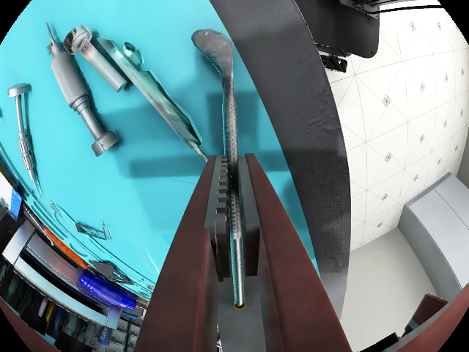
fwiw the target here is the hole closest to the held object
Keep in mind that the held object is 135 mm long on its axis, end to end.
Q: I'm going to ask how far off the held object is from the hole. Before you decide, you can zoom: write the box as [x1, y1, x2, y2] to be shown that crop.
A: [180, 240, 280, 340]
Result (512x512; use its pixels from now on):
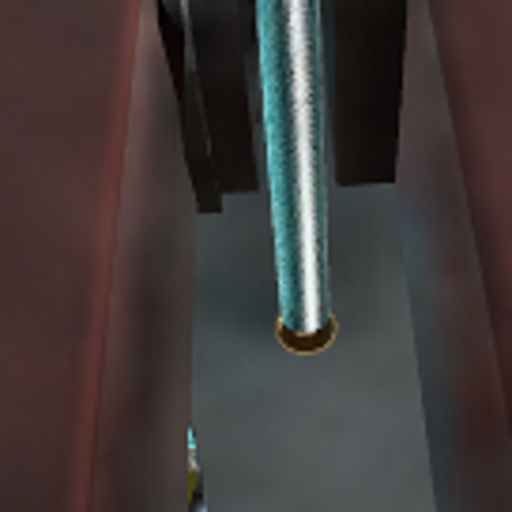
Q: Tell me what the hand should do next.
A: Swing the held object's tail end 2 deg to the right and 21 deg nearer to the camera, pivoting on its leading end. Move the held object 0.8 mm nearer to the camera. Then slide it straight in.
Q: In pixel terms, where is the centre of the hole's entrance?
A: (305, 327)
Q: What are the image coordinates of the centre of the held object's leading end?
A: (305, 318)
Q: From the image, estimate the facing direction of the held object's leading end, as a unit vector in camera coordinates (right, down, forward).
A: [0.05, 0.98, 0.21]
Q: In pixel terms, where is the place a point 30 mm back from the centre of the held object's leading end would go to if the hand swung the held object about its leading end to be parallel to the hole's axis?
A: (306, 218)
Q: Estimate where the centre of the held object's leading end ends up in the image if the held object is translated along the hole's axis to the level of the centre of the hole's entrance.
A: (305, 321)
